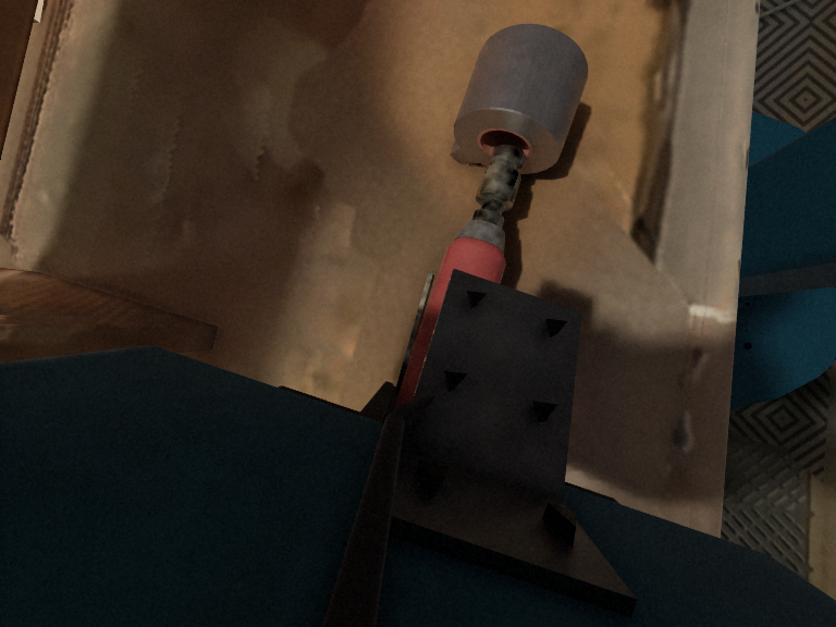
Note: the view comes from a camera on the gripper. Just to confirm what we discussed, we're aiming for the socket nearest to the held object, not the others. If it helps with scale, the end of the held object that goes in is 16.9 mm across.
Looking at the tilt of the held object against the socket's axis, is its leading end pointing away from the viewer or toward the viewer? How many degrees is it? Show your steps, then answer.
If it were straight, the held object would be seen about 62° from end-on
It's seen about 58° from end-on
Its back end leans 62 - 58 = 4° toward the viewer, so its leading end points away from the viewer
Final answer: 4 degrees away
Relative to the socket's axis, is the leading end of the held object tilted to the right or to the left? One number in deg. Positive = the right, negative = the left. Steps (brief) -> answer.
Leading end at (509, 153)
50 mm back along its center line: (476, 256)
If it were straight, that would be at (472, 257)
The difference has a component of 2.8 px to the right
At about 2.22 px/mm, that's 2.8 / 2.22 = 1.3 mm
Its back end leans asin(1.3 / 50) = 1° that way, so its leading end points to the left
Final answer: -1
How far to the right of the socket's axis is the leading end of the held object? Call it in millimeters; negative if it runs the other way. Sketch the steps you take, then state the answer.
Leading end at (509, 153), socket at (504, 146)
Gap along the axis ≈ 1.8 mm
Pushed straight in, it lands at (511, 149)
Its miss has a component of 7.6 px to the right
Scale that way ≈ 2.22 px/mm
Offset = 7.6 / 2.22 = 3.4 mm
Final answer: 3.4
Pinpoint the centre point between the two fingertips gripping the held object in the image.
(420, 420)
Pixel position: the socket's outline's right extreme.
(528, 153)
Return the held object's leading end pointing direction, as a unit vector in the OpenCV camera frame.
[0.32, -0.95, 0.05]
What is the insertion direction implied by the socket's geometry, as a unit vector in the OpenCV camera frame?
[0.33, -0.94, -0.03]
